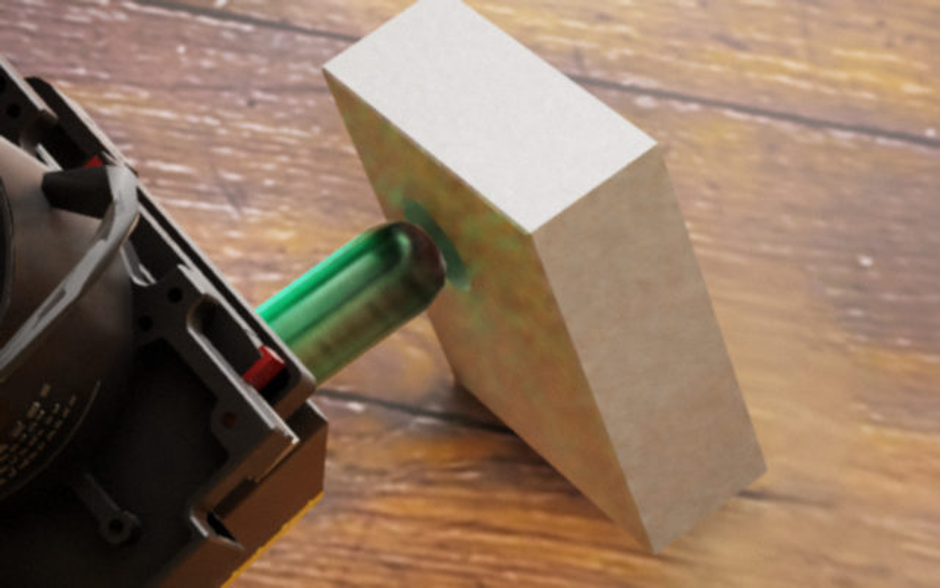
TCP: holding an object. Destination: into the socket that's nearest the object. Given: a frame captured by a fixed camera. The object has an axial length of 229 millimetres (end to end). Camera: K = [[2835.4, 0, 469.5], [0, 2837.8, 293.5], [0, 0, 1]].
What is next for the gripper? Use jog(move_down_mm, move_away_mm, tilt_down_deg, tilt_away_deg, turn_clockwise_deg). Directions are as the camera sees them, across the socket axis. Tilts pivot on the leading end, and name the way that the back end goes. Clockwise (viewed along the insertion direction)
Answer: jog(0.5, -0.5, -1, 1, 0)
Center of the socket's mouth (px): (435, 244)
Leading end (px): (431, 244)
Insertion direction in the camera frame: [0.79, -0.56, 0.24]
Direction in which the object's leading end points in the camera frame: [0.78, -0.57, 0.26]
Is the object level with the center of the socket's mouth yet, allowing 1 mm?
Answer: Yes
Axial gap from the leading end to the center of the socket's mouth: 0.6 mm
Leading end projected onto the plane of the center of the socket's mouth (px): (433, 242)
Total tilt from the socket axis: 1 degree
